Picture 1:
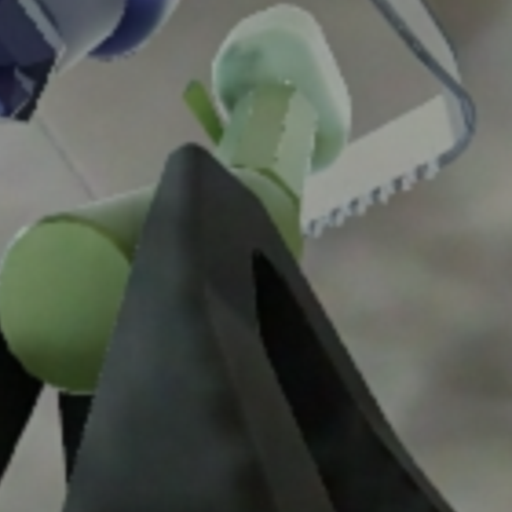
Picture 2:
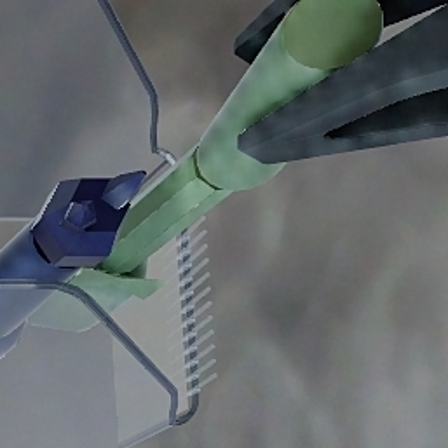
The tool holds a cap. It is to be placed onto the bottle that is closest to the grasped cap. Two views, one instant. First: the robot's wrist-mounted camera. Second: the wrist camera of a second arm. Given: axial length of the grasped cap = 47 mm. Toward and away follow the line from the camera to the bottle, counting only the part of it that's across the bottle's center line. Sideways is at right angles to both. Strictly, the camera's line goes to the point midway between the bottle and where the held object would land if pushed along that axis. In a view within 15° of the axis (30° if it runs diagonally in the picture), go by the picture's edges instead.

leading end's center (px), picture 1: (233, 239)
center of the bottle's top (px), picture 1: (247, 213)
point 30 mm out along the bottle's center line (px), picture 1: (219, 312)
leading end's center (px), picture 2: (242, 150)
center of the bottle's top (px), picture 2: (220, 162)
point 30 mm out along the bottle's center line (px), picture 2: (318, 81)
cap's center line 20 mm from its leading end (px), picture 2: (276, 104)
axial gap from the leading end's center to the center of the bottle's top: 7.0 mm
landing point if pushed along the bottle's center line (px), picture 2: (221, 167)
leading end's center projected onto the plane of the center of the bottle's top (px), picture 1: (239, 219)

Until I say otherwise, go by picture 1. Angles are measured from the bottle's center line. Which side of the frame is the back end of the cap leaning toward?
Left

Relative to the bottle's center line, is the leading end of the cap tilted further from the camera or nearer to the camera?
further

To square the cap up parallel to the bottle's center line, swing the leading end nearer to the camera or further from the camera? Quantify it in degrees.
11° nearer

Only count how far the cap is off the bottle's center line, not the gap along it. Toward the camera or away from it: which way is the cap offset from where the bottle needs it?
Away

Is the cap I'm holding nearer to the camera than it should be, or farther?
It's farther than it should be.
